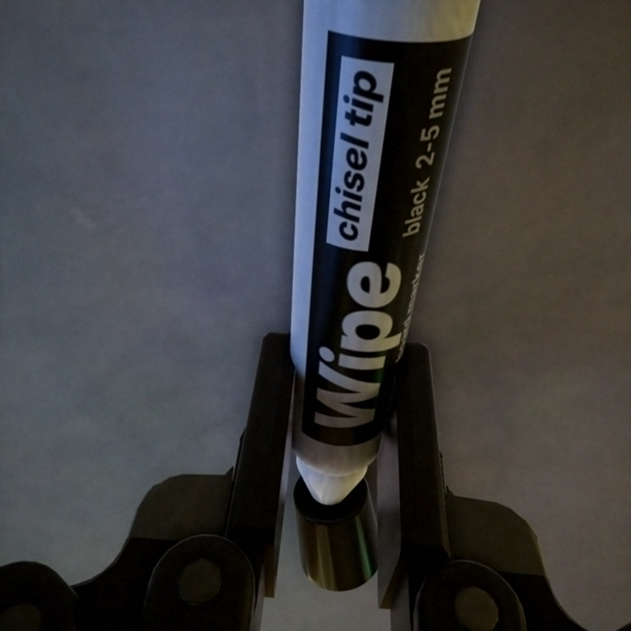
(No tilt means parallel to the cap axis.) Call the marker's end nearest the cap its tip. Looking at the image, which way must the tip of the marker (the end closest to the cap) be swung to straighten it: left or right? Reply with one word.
right

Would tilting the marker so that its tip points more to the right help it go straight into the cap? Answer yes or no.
yes

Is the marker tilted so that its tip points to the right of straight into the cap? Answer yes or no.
no

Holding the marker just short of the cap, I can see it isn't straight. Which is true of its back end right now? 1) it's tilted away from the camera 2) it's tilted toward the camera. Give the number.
2

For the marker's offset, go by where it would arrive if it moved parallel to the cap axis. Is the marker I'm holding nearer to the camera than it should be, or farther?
It's nearer than it should be.

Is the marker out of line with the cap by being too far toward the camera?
Yes

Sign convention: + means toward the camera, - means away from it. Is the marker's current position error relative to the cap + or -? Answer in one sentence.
The error is +.
